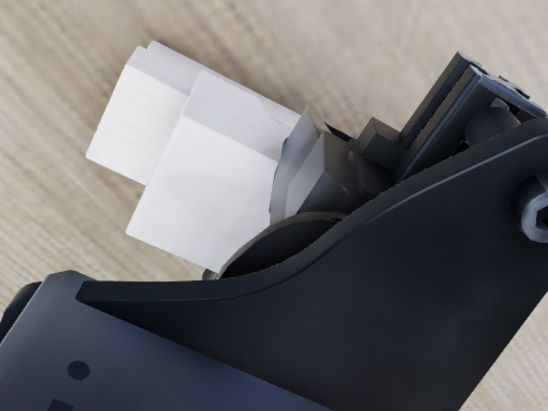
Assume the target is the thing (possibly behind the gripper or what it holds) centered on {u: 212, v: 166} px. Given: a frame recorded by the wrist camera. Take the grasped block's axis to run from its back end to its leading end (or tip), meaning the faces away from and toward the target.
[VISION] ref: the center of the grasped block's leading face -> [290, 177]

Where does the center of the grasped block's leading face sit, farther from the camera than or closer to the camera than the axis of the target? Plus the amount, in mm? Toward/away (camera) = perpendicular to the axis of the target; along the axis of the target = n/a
3.3 mm closer
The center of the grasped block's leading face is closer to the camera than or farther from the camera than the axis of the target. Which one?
Closer
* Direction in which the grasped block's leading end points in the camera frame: [0.01, -0.50, 0.87]
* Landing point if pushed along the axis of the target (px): [290, 162]
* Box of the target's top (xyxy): [82, 61, 340, 251]
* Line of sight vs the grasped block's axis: 27.0°
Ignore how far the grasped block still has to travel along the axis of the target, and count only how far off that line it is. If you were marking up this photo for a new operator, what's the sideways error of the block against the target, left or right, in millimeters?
Right, 20.1 mm
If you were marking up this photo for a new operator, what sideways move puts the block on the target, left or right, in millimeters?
Left, 20.1 mm
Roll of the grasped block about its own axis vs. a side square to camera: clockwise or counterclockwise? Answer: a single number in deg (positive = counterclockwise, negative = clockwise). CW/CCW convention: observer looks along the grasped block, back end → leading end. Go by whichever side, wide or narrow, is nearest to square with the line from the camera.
-30.2
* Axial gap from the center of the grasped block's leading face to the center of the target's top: 7.5 mm
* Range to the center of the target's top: 15.0 cm
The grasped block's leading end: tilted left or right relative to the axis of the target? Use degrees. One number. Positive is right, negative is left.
0.4
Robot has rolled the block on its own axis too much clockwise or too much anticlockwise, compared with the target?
anticlockwise
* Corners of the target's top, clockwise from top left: [125, 61], [340, 174], [283, 251], [82, 158]
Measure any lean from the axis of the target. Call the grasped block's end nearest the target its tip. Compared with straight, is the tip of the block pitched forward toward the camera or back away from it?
The tip is pitched back away from the camera.
